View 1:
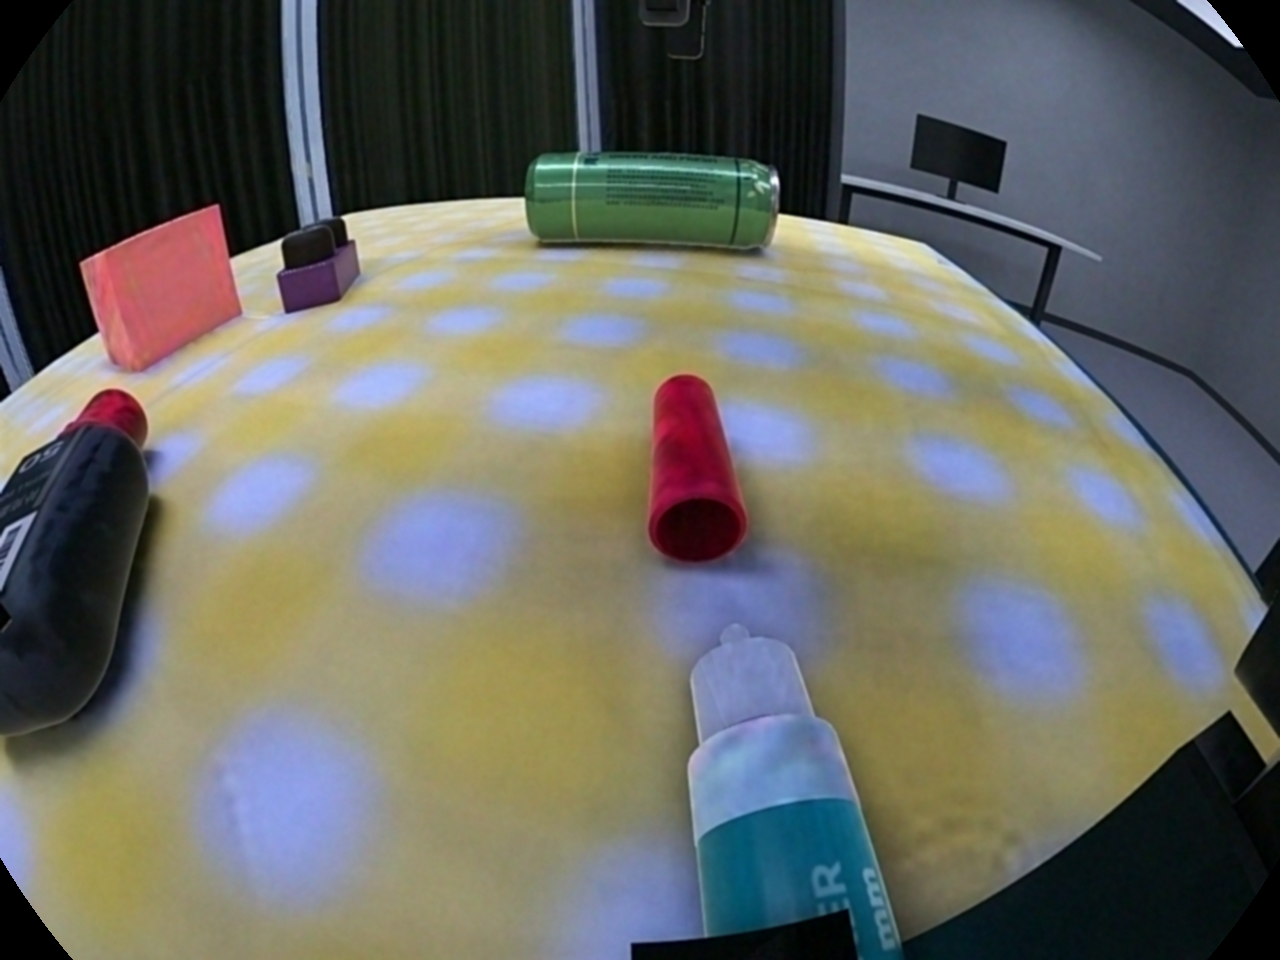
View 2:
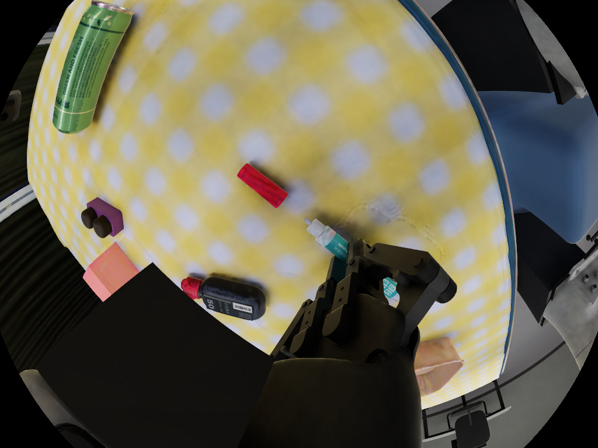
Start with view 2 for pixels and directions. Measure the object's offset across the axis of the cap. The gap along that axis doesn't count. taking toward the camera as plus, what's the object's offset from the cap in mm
+5.3 mm

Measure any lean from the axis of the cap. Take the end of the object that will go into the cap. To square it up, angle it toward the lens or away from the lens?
Toward the lens

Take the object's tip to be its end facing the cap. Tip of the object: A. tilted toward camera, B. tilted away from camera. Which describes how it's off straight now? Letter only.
B
